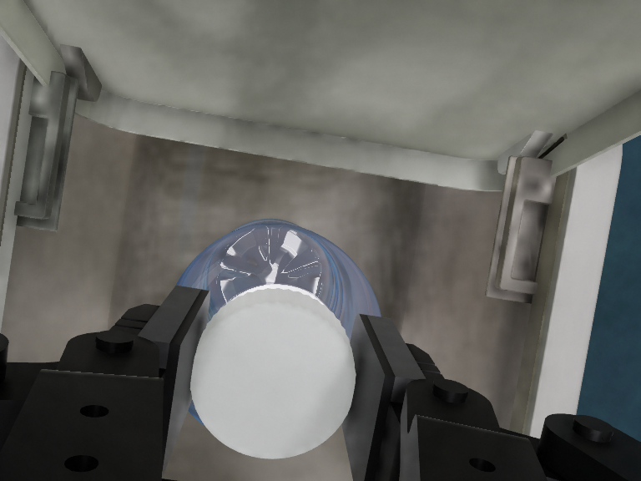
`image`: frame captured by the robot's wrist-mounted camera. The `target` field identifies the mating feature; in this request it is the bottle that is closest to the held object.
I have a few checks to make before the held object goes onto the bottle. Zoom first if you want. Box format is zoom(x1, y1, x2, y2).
zoom(140, 220, 380, 460)
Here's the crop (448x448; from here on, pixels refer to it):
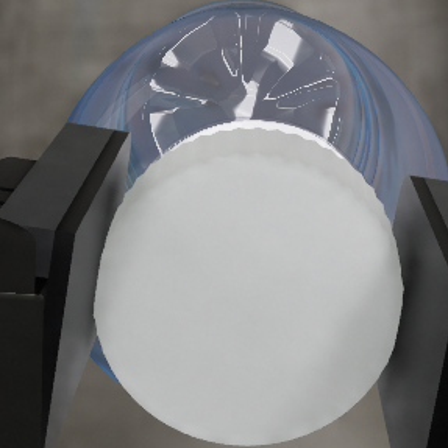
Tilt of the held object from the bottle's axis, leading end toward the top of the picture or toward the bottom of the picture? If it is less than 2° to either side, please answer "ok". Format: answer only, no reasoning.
Up
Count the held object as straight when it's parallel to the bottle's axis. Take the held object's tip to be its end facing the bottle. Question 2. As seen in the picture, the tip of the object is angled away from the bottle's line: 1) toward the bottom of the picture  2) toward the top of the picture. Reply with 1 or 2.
2
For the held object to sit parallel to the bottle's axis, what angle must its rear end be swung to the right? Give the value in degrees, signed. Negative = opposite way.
2
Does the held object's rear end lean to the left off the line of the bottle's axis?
Yes
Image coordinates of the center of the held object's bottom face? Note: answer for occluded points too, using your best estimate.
[251, 267]
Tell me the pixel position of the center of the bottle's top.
[251, 250]
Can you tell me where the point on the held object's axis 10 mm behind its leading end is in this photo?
[249, 304]
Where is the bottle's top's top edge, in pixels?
[251, 116]
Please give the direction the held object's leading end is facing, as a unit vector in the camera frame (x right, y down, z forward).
[-0.05, -0.18, 0.98]
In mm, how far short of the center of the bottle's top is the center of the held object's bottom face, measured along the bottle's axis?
Can't tell exactly when looking along the axis: probably 2 to 17 mm. A side view would help.
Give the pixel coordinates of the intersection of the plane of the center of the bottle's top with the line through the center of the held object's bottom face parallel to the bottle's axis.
[250, 250]
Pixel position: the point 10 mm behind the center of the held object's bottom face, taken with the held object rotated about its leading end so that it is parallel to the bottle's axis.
[253, 291]
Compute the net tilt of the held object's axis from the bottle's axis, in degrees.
8°
